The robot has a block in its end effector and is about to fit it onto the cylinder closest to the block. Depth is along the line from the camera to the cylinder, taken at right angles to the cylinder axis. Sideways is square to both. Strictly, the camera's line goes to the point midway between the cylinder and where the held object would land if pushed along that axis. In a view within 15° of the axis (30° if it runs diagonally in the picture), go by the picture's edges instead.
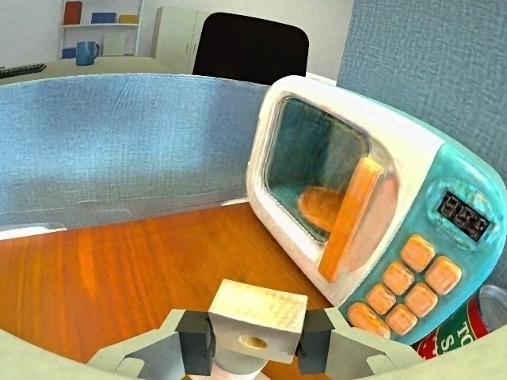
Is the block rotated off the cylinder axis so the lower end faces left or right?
right
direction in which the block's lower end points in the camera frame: [0.00, 0.85, 0.53]

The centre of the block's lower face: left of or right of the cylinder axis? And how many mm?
6.2 mm right

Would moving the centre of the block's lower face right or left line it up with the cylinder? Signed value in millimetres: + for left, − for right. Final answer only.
+6.2
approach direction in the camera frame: [-0.21, 0.82, 0.53]
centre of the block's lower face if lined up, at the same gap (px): [244, 334]
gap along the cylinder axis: 12.5 mm
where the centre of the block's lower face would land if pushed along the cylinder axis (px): [251, 351]
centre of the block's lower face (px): [258, 341]
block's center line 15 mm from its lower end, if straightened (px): [267, 325]

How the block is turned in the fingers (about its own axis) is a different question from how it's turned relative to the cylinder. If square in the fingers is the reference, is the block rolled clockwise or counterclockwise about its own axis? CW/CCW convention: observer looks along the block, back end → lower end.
clockwise
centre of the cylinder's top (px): [239, 345]
